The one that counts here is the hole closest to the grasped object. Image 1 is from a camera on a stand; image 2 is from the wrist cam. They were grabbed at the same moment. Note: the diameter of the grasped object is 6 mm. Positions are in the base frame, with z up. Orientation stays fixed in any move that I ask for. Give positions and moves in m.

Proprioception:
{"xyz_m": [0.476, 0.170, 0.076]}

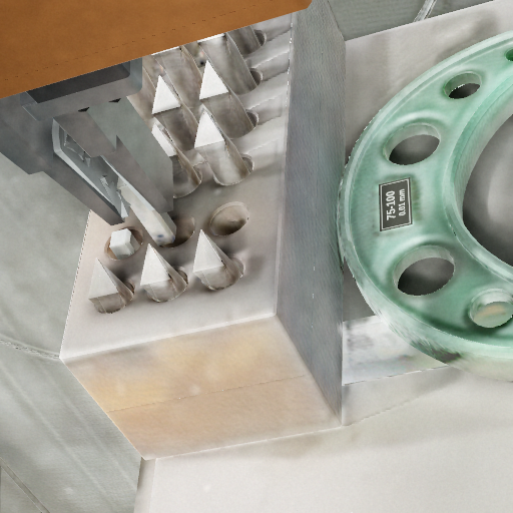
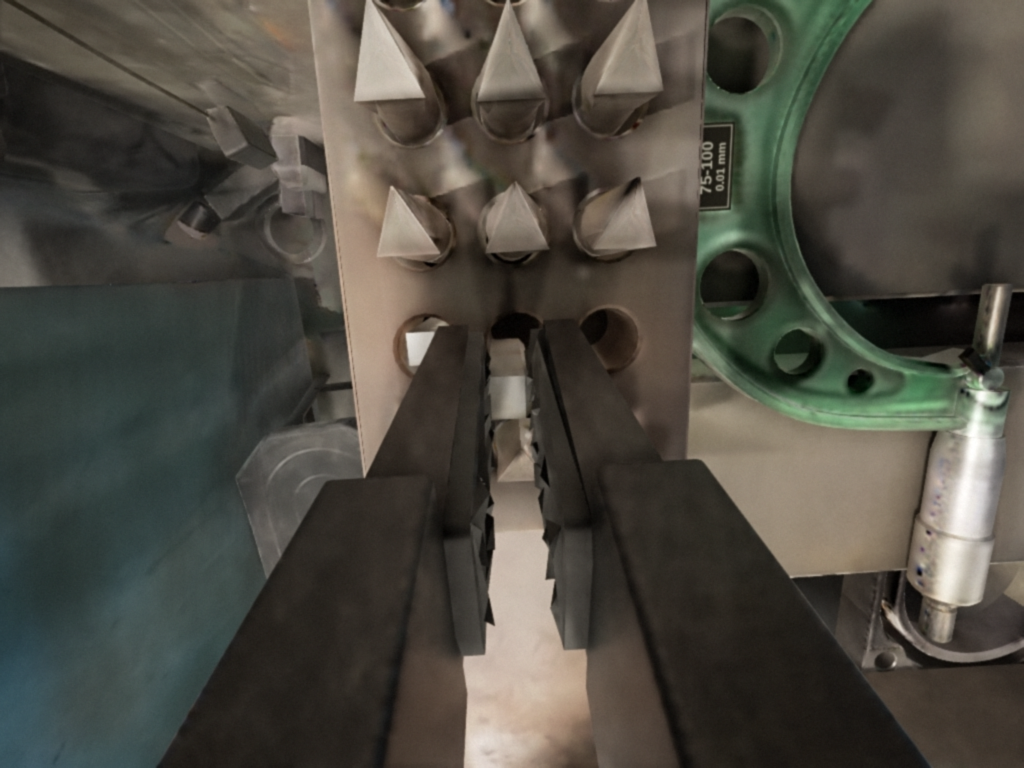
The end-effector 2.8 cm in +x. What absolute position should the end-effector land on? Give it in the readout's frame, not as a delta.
[0.504, 0.170, 0.076]
